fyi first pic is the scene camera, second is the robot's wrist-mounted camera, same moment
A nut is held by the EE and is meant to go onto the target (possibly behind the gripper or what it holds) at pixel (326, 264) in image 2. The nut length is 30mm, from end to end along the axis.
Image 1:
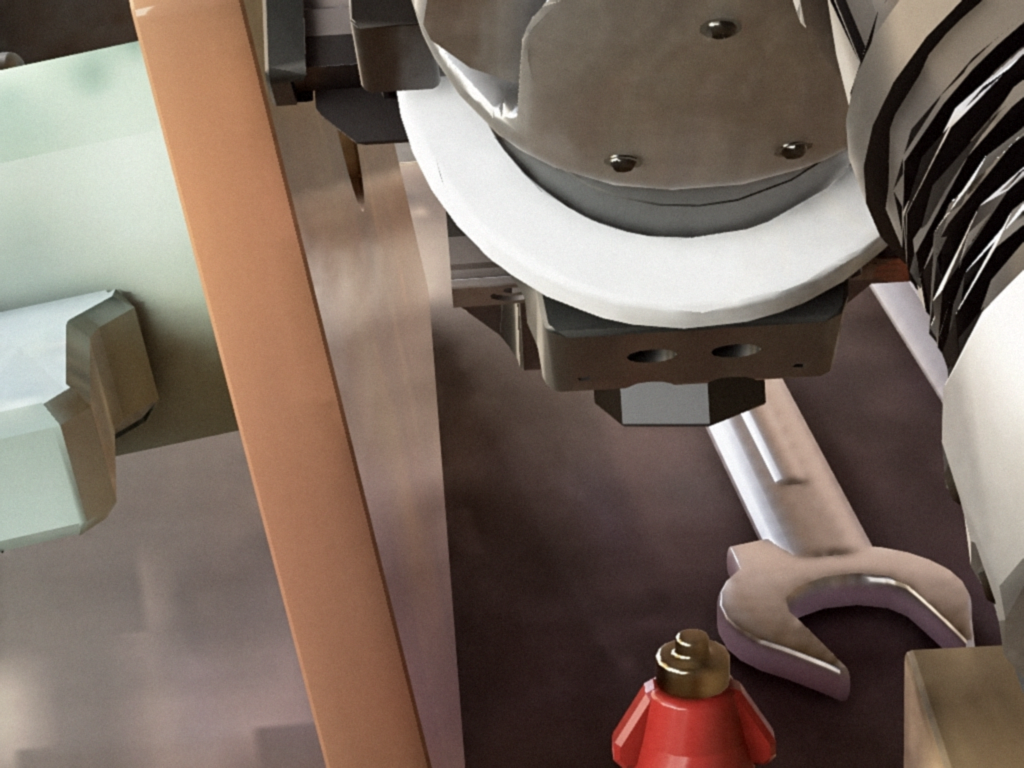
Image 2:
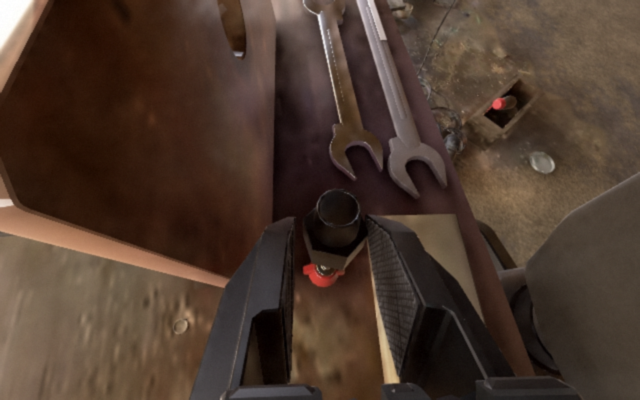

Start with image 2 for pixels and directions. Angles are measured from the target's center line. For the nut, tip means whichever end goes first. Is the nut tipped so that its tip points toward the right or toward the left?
Its tip points toward the right.
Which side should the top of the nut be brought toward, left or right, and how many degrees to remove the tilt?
Right, 2°
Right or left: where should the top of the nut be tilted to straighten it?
right
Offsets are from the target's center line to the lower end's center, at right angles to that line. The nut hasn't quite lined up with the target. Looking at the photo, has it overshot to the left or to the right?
It has overshot to the left.
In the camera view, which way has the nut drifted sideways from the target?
To the left
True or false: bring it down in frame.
True
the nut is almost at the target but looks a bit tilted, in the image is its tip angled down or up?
its tip is angled down.
